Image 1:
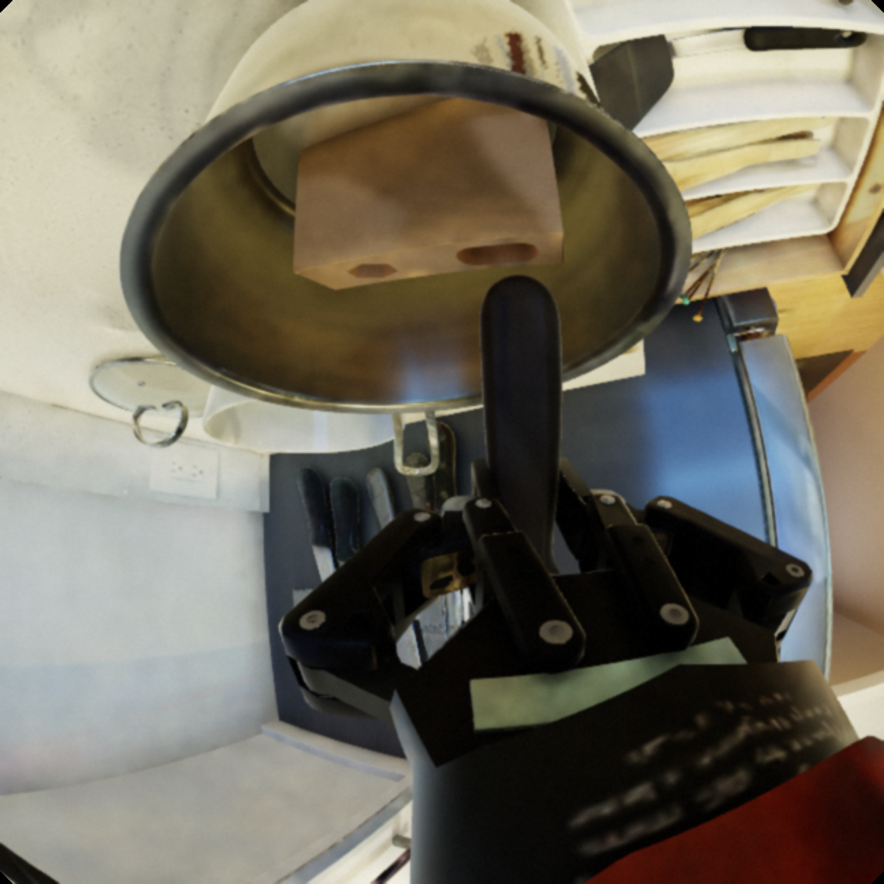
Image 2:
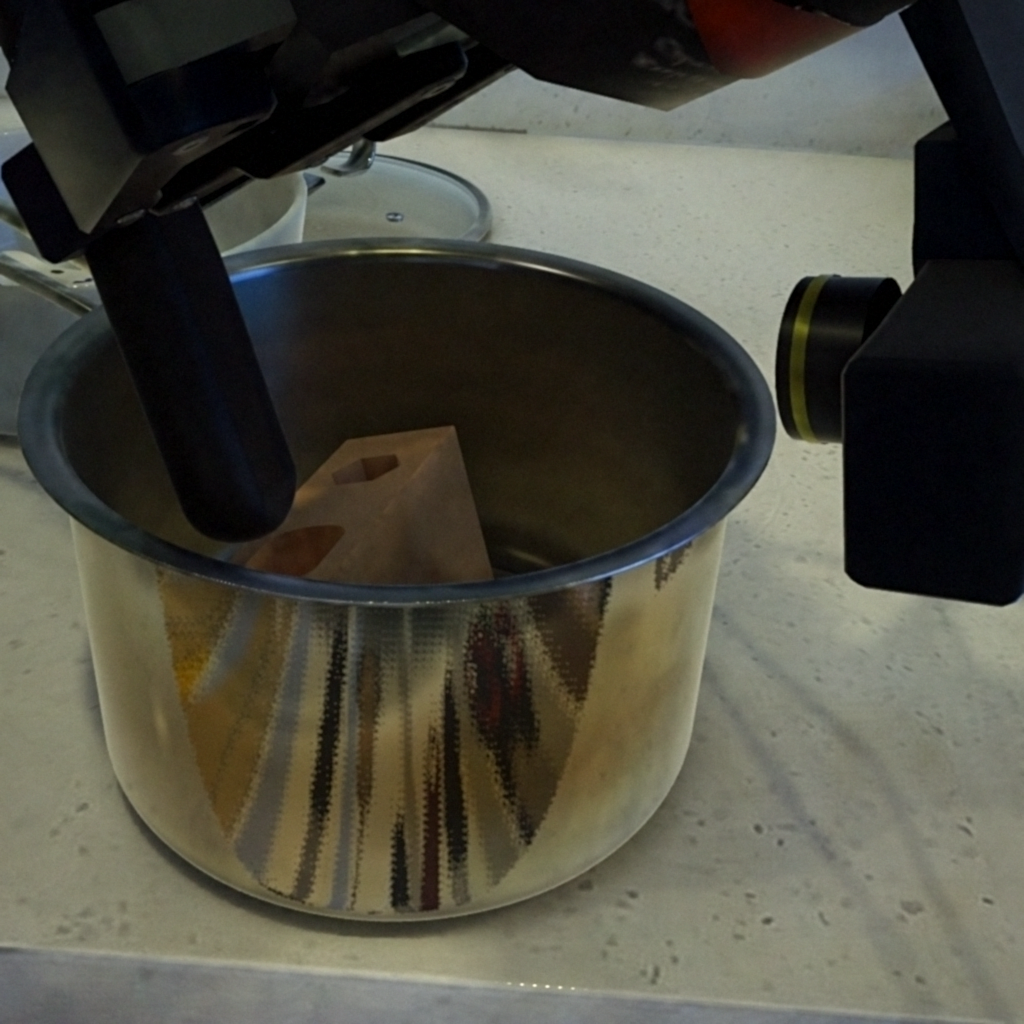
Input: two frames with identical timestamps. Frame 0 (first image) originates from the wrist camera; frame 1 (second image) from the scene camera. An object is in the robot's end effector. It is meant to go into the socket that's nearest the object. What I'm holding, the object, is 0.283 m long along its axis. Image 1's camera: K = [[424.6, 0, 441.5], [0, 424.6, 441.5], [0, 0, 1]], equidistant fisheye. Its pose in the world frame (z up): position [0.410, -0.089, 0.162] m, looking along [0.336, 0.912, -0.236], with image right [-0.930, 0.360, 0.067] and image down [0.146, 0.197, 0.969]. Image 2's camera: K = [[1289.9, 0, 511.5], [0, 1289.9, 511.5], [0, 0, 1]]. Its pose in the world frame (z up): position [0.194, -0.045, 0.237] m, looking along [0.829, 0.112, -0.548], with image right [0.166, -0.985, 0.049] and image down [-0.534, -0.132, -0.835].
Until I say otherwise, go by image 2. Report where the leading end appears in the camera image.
(258, 536)

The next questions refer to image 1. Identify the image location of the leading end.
(517, 275)

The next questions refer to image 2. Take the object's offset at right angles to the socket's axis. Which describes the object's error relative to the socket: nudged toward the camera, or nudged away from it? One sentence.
It's nudged toward the camera.

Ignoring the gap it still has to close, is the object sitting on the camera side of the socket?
Yes

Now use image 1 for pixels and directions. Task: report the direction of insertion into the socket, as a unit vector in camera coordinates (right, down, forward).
[-0.04, -0.99, -0.10]

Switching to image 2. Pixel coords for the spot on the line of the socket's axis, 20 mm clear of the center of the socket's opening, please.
(265, 476)

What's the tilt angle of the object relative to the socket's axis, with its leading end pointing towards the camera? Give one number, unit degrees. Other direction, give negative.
3

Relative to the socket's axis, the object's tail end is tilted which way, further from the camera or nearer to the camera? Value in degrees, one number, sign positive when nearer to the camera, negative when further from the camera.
-3

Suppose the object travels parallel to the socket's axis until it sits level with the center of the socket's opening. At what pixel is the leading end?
(269, 567)

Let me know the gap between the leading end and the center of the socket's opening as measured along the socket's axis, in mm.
8.1 mm

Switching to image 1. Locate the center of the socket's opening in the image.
(497, 254)

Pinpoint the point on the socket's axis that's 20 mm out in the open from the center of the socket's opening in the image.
(501, 305)

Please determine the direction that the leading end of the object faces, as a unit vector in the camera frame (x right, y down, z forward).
[-0.05, -0.98, -0.17]

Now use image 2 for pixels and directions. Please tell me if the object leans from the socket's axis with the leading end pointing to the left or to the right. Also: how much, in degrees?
right, 3°

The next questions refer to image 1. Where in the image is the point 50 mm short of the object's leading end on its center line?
(523, 408)

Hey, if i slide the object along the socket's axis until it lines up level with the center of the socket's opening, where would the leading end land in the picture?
(515, 255)

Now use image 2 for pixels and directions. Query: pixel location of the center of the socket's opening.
(290, 554)

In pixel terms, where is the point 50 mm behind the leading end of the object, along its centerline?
(176, 328)

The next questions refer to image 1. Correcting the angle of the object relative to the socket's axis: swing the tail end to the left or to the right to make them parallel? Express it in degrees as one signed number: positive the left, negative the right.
0
